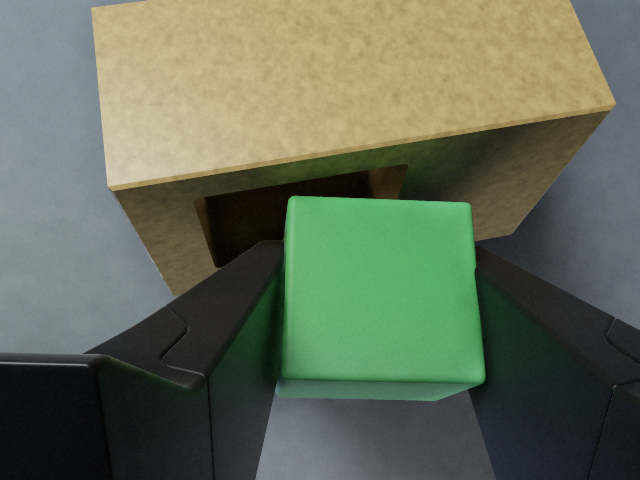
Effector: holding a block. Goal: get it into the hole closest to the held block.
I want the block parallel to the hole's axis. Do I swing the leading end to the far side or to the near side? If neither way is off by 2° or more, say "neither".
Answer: neither

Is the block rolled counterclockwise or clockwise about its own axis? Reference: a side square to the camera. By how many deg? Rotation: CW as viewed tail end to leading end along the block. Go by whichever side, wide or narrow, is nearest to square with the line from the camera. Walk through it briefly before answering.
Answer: Across its leading end, its midline runs from [287, 216] to [448, 224]
Square to the camera, that would run from [288, 221] to [451, 219]
So it's rolled about 10° clockwise
=> 10° clockwise

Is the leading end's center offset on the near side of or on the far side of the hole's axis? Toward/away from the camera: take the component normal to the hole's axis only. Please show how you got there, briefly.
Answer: Leading end at [368, 220], hole at [301, 221]
Gap along the axis ≈ 3.0 mm
Pushed straight in, it lands at [364, 205]
Its miss has a component of 1.5 px to the near side
Scale that way ≈ 2.26 px/mm
Offset = 1.5 / 2.26 = 0.7 mm
=> near side

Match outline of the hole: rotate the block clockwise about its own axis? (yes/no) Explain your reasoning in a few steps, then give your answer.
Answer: Across its leading end, its midline runs from [287, 216] to [448, 224]
Matched to the hole, that would run from [287, 218] to [449, 222]
So it's rolled about 3° clockwise
=> no

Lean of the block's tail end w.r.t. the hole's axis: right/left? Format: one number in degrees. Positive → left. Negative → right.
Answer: +13

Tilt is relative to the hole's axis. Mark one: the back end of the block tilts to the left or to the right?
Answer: left

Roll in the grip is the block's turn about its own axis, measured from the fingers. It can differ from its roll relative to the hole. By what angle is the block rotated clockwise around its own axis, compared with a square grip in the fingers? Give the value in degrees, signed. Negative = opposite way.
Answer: +5
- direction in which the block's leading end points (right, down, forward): [0.01, -0.94, 0.34]
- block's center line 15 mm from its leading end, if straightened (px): [389, 301]
